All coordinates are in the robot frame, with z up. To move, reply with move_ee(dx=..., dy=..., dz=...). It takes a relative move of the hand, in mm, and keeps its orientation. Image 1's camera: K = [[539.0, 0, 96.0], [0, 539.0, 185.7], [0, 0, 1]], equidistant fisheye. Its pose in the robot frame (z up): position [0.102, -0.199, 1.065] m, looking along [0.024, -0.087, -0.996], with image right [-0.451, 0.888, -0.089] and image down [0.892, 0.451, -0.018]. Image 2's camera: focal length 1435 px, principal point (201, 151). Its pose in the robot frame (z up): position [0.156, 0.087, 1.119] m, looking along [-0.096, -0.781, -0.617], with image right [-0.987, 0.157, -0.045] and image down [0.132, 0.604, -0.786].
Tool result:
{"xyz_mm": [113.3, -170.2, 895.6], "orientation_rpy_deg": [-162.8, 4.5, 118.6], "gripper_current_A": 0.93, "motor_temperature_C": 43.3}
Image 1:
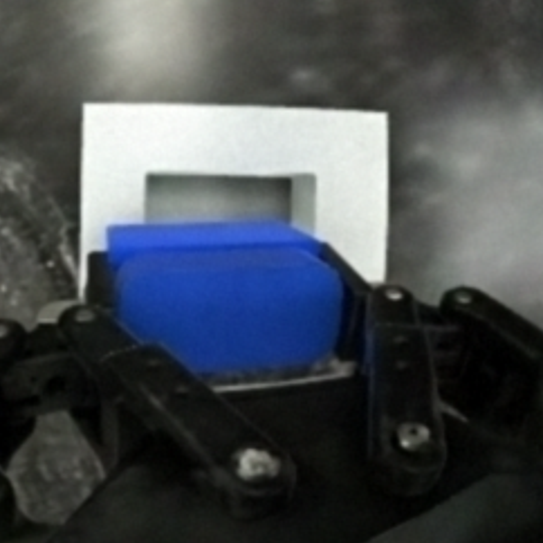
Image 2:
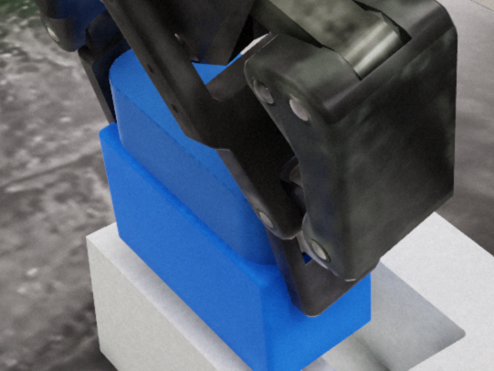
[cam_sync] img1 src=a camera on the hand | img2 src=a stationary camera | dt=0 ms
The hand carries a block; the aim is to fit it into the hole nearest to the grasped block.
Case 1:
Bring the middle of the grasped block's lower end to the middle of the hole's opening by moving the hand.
move_ee(dx=-21.9, dy=4.3, dz=-4.9)
